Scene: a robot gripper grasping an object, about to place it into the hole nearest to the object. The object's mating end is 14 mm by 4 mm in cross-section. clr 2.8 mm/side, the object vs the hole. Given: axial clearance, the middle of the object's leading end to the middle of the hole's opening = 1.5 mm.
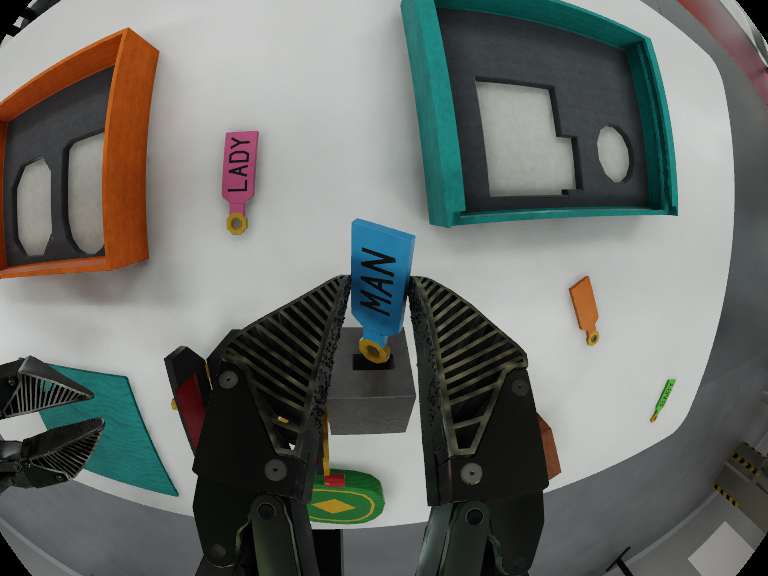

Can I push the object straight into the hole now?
No. Twist the object 33 deg counterclockwise, as seen from its tail end. Then slide it straight in.

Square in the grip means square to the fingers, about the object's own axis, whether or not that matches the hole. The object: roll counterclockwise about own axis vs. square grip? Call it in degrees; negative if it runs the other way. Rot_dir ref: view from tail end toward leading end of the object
-28
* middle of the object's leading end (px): [373, 358]
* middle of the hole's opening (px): [372, 361]
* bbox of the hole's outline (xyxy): [351, 353, 394, 370]
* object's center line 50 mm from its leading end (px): [379, 270]
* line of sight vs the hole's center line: 37 deg
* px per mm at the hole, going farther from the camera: 1.7
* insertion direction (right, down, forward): [-0.07, 0.77, 0.63]
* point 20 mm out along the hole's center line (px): [375, 333]
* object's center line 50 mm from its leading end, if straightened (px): [380, 271]
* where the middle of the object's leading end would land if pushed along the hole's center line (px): [373, 360]
